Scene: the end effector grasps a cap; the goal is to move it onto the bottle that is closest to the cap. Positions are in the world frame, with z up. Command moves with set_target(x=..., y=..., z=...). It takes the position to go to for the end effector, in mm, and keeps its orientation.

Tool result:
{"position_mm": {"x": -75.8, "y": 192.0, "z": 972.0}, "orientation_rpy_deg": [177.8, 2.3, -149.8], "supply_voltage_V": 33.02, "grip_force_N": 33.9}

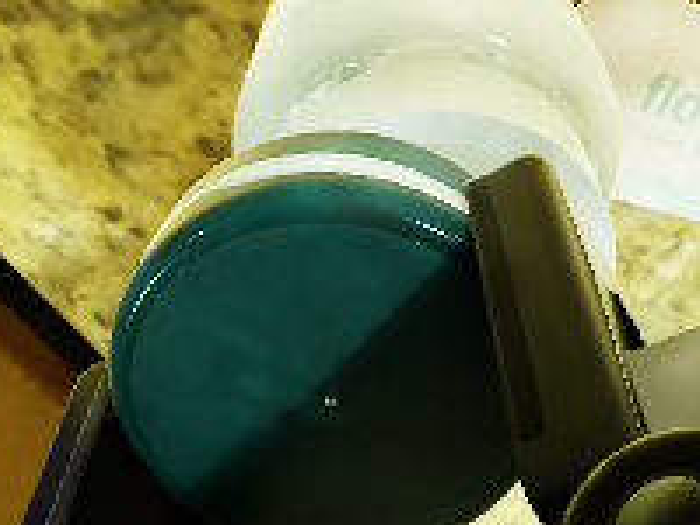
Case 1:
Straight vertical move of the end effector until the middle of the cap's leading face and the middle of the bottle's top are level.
set_target(x=-75.8, y=192.0, z=968.0)
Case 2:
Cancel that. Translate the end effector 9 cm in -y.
set_target(x=-75.8, y=102.0, z=972.0)
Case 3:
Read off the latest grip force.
33.9 N
